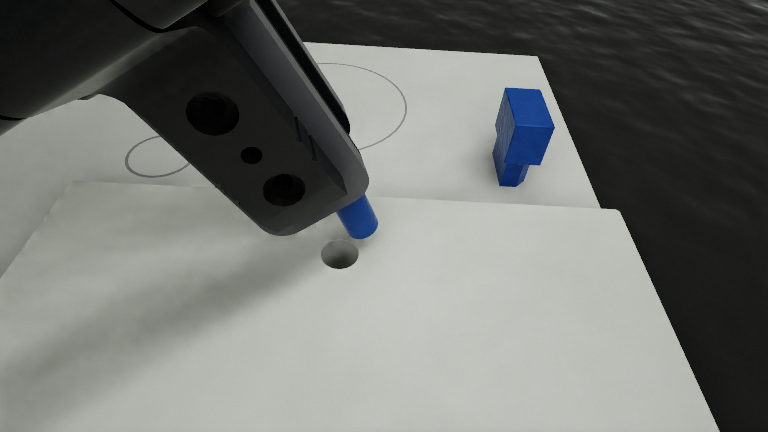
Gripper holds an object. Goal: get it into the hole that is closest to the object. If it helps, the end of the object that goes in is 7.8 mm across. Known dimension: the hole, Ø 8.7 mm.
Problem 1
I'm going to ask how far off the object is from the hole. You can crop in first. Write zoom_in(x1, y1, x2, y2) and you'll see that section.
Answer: zoom_in(290, 160, 440, 310)
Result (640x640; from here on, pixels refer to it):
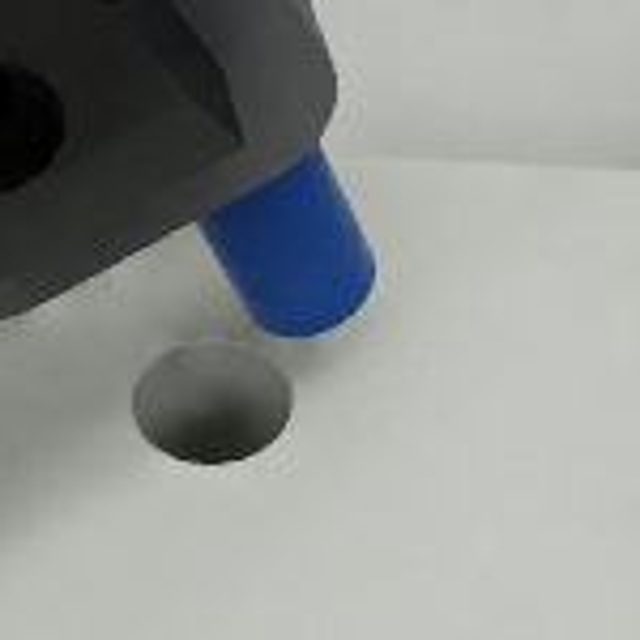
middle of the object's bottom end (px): (312, 284)
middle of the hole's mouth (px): (212, 397)
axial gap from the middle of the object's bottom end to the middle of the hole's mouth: 5 mm
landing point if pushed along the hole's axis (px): (310, 345)
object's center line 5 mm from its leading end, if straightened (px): (313, 223)

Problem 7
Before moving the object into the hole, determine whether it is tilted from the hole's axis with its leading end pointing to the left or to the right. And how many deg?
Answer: right, 19.0°

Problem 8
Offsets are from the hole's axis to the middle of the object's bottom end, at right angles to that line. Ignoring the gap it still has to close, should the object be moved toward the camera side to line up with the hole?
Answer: Yes

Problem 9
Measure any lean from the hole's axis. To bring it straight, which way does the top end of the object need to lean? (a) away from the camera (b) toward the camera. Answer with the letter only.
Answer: a

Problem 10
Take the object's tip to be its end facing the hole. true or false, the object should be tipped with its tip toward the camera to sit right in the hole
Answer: true

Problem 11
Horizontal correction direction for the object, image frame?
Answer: left
